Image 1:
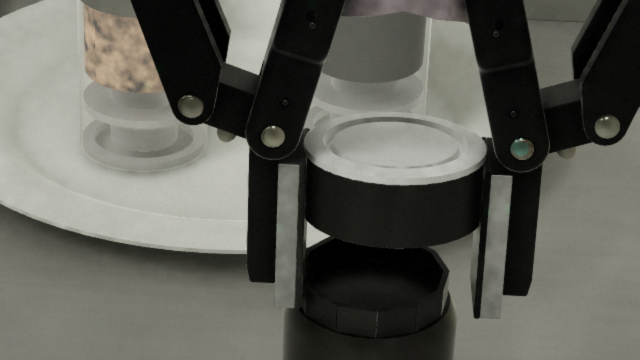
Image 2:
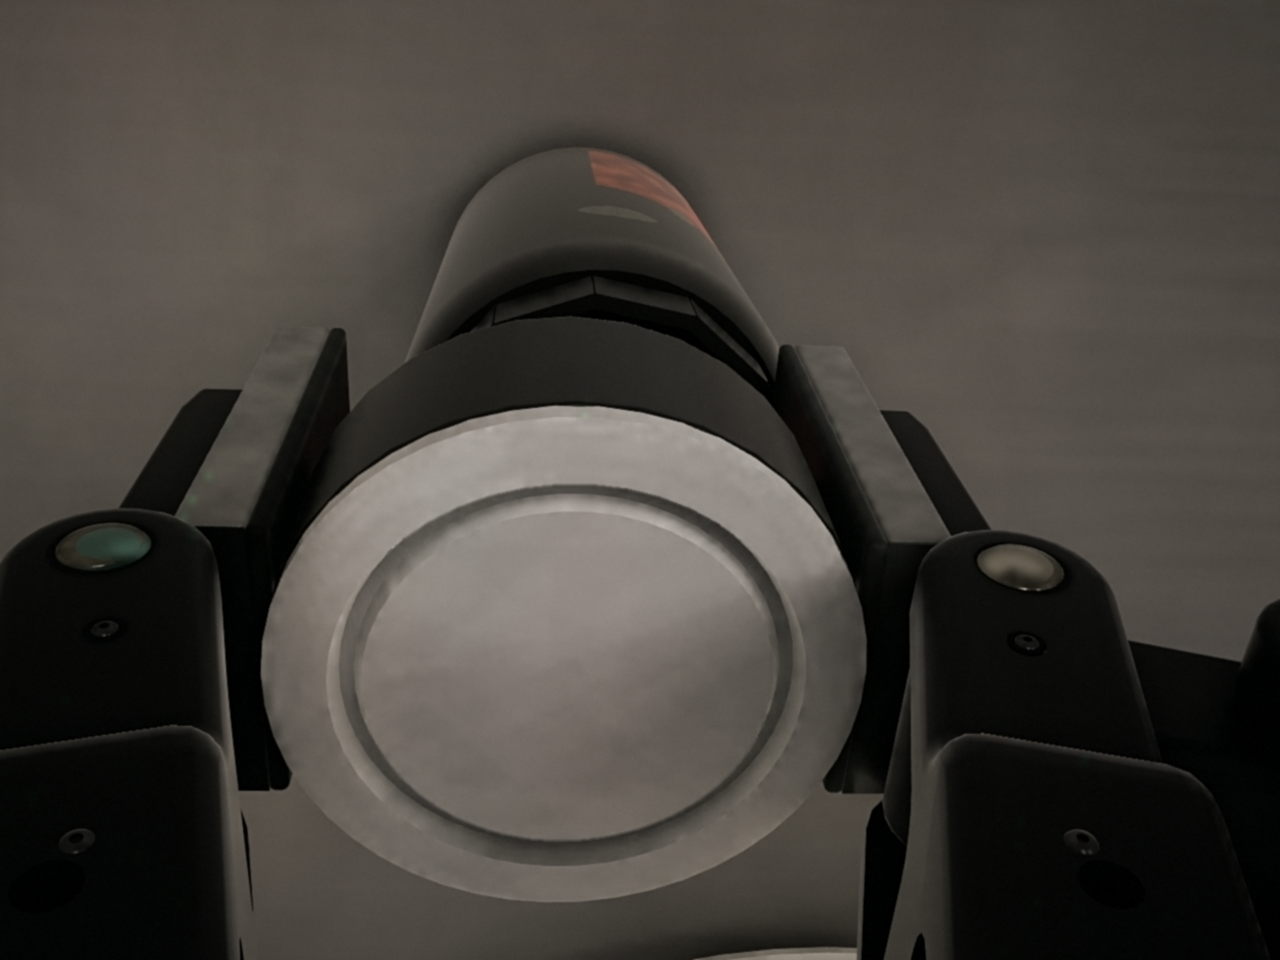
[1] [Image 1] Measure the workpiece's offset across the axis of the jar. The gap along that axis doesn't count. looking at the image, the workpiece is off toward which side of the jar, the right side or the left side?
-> the right side
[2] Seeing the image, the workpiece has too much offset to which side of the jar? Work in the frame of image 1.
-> The right
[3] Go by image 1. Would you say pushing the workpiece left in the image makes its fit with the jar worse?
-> No
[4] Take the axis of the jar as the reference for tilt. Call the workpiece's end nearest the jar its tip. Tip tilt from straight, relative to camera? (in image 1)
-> 6° toward the camera.
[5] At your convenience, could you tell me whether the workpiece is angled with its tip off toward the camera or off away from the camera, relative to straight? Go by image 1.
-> Toward
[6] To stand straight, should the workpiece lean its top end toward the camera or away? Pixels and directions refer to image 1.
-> toward
